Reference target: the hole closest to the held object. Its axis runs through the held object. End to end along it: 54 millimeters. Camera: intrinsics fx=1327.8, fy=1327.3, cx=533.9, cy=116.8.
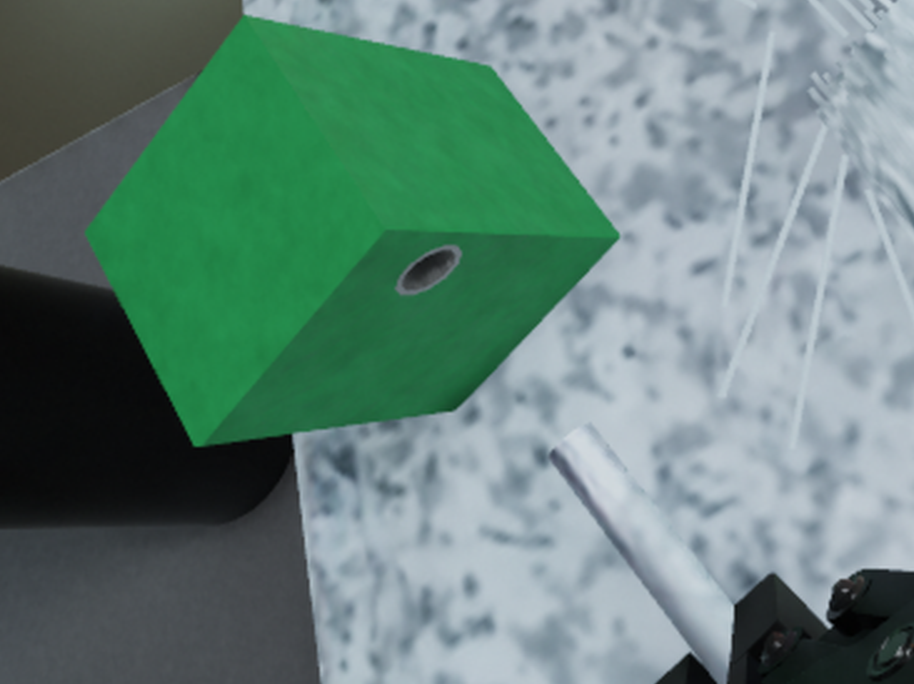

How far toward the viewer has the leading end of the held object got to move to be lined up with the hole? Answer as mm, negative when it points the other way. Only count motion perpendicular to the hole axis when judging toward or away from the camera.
+7.1
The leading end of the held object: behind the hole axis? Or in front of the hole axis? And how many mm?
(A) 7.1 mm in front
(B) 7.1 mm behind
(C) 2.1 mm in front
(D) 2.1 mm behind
B
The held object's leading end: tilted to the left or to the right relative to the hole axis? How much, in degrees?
3° left
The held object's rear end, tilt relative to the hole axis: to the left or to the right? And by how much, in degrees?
3° right
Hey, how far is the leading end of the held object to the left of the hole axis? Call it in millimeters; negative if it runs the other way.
-3.2
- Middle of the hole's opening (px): (429, 270)
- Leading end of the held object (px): (570, 441)
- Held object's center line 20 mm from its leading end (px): (660, 559)
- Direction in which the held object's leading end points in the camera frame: [-0.59, -0.68, 0.43]
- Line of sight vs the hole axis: 65°
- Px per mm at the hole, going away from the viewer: 2.9
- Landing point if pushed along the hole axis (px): (457, 274)
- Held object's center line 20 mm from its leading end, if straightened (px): (653, 563)
